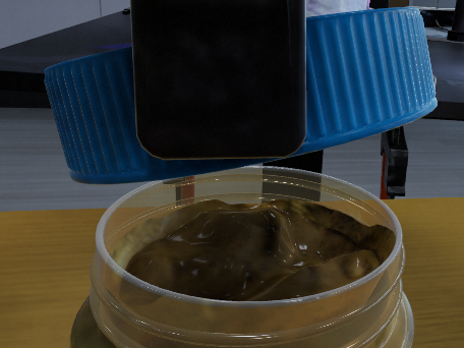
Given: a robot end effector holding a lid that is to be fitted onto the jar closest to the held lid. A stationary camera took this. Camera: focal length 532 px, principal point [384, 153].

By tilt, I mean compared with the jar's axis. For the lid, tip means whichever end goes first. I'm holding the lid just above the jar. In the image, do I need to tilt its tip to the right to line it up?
No

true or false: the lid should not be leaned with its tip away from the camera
false

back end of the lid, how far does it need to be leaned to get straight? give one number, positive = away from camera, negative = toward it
-11°

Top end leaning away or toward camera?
away
